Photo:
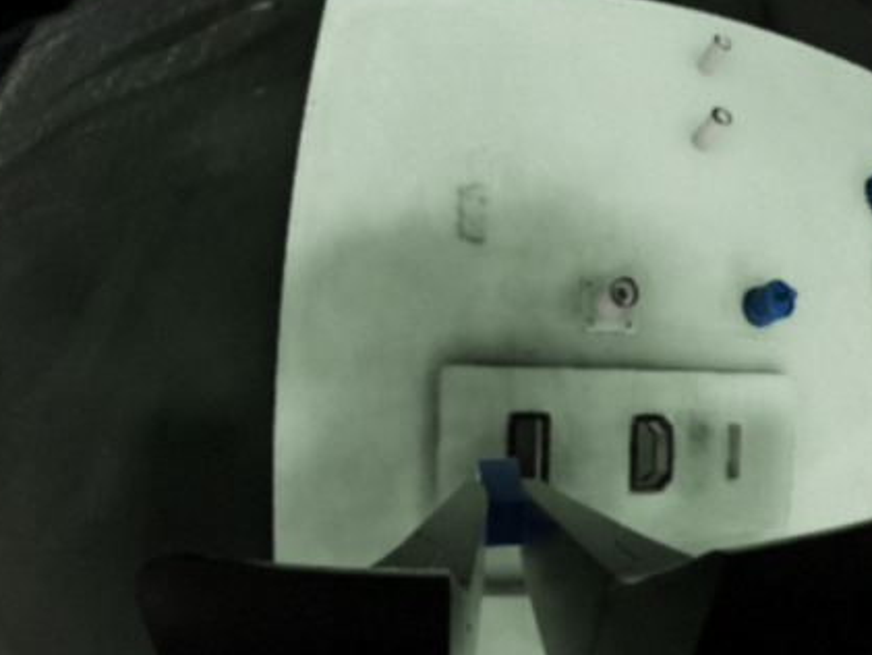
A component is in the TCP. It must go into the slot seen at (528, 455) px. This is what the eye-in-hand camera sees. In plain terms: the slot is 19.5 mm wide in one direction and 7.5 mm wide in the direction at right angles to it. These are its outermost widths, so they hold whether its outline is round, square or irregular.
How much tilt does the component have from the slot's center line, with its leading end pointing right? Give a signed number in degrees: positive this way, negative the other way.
-1
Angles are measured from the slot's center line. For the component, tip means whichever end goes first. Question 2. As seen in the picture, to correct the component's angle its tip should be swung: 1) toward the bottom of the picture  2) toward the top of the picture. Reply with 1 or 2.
1
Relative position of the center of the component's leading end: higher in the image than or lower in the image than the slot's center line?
Lower
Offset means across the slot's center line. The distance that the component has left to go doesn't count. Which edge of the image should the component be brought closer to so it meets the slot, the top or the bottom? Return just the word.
top
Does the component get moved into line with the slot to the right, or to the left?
right
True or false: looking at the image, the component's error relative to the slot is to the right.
False
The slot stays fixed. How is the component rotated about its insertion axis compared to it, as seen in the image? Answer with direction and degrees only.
counterclockwise 3 degrees
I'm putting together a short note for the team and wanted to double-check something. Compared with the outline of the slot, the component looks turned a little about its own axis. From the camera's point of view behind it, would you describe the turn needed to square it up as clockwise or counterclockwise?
Clockwise
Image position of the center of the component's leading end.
[493, 490]
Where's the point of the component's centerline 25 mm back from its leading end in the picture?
[503, 521]
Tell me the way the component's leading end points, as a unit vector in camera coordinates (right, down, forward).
[0.03, -0.03, 1.00]
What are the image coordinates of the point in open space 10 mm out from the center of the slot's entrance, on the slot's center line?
[534, 458]
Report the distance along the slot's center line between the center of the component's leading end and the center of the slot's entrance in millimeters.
Unclear when looking along the axis: roughly 0 to 13 mm. A look from the side would settle it.
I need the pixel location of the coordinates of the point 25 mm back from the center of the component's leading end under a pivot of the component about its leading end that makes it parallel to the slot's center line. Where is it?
[502, 508]
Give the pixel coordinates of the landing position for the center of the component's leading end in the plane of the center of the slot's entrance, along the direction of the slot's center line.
[490, 485]
